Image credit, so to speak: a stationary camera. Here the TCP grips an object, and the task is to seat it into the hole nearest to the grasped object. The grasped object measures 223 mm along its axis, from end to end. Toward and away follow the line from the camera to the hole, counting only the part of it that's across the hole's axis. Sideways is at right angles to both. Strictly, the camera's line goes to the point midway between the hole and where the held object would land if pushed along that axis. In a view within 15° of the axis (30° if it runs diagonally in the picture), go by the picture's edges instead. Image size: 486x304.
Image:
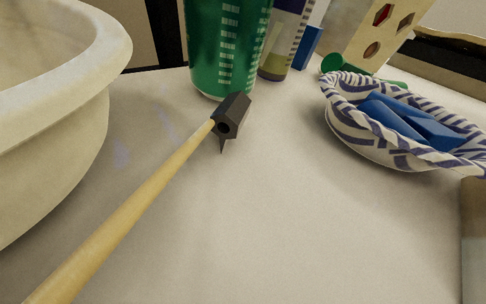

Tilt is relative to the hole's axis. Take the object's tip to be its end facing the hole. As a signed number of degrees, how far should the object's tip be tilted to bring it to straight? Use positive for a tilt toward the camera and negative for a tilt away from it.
+17°

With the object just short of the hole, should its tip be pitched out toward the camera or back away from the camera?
Out toward the camera

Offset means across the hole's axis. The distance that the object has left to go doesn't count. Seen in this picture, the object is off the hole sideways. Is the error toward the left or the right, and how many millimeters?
Toward the left, 7.1 mm

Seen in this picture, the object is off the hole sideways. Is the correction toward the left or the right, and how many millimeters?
Toward the right, 7.1 mm

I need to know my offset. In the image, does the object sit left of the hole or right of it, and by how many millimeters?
Left of it, 7.1 mm
